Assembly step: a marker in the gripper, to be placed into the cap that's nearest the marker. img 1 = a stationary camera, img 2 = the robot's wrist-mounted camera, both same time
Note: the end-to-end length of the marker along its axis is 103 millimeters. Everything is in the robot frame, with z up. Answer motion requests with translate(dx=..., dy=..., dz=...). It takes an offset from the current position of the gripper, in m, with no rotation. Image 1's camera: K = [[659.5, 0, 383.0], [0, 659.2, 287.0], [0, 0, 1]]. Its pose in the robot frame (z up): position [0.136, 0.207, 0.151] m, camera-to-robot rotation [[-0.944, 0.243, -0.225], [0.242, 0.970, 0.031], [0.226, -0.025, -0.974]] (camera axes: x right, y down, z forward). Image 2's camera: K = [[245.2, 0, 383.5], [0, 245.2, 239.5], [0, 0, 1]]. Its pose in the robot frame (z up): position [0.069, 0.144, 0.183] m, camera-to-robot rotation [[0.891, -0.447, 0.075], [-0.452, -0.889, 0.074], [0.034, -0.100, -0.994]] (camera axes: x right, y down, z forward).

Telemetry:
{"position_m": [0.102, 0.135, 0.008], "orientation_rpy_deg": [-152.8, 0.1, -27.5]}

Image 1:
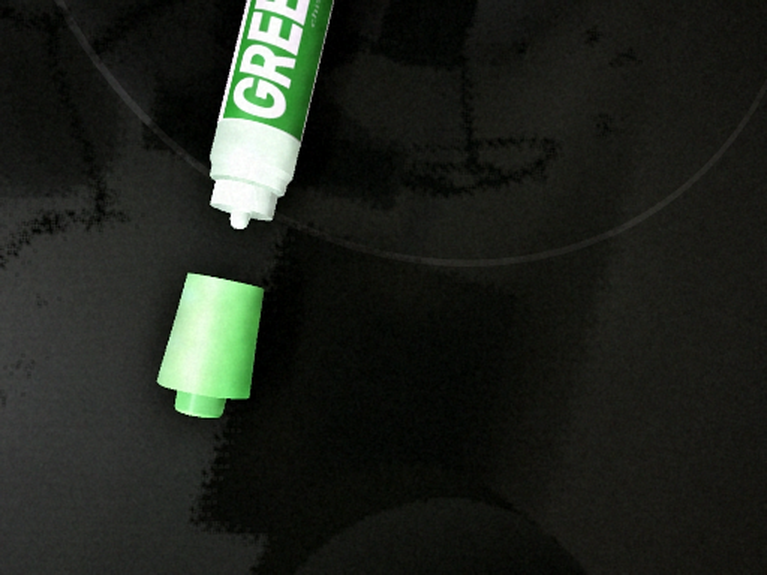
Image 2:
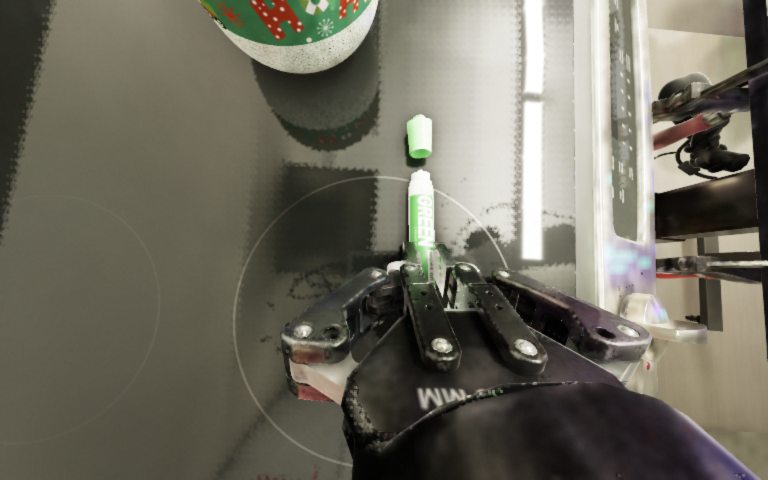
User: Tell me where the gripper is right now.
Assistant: [0.102, 0.135, 0.008]
